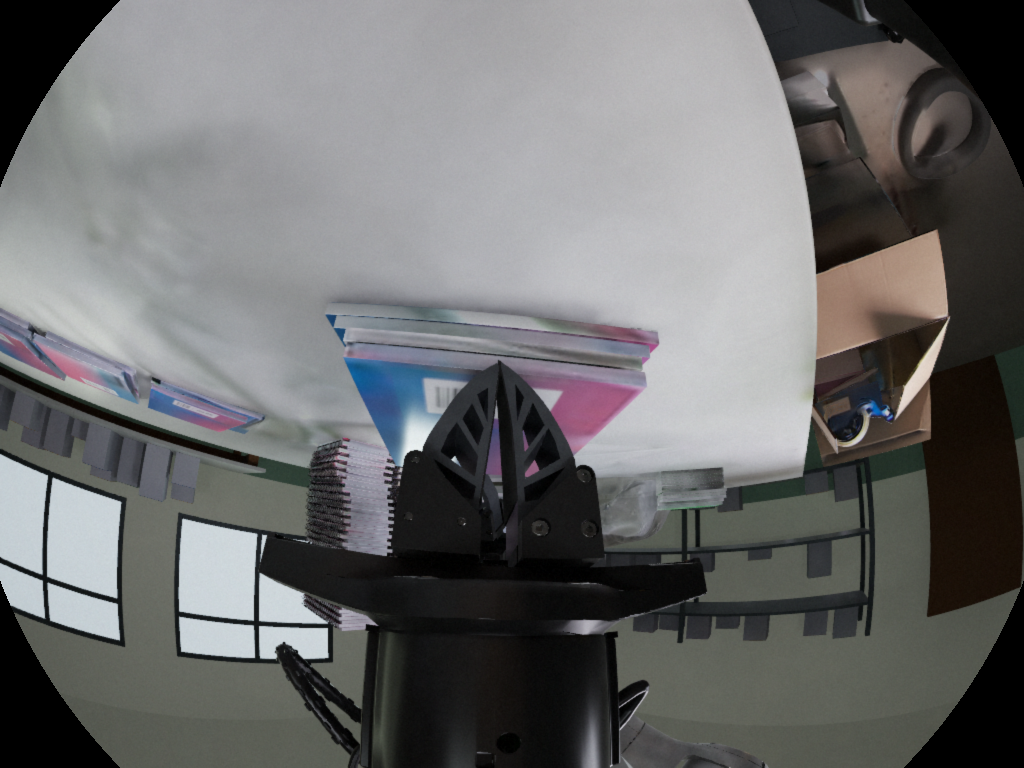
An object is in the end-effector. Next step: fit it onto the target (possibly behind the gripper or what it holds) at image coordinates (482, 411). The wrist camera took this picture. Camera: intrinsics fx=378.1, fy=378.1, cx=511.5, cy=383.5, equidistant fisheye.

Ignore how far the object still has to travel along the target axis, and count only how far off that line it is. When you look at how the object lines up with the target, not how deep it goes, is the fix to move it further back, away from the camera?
Yes

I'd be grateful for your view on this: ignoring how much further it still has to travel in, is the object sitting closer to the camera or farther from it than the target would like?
closer

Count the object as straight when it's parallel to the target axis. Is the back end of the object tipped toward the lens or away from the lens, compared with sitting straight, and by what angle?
Toward the lens, 6°
